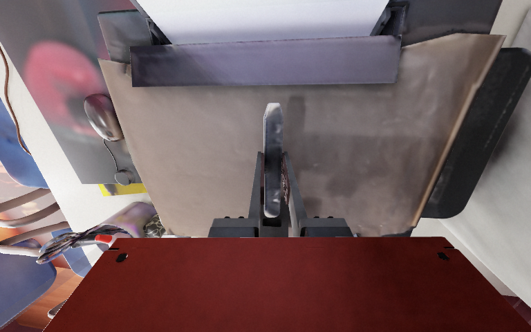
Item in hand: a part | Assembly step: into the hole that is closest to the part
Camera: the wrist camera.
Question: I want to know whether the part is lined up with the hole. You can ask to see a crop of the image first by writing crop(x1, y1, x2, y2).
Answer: crop(230, 140, 330, 240)
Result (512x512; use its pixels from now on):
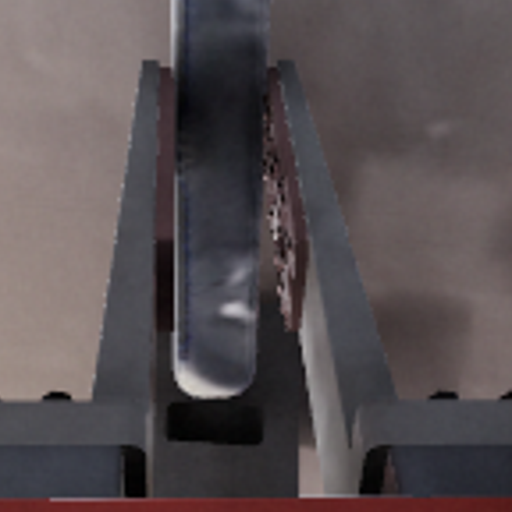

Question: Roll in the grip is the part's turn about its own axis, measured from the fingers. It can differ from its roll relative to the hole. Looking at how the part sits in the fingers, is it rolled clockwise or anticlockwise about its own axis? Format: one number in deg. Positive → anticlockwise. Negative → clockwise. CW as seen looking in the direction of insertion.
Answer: +1

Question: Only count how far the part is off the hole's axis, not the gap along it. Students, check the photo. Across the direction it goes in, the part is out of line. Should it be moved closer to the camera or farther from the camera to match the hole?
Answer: Closer

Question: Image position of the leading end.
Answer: (213, 388)

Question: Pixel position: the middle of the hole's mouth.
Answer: (214, 422)

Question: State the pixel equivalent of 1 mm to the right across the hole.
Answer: 4.6

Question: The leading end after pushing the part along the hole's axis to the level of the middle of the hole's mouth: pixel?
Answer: (213, 397)

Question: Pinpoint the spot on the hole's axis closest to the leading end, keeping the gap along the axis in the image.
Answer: (214, 413)
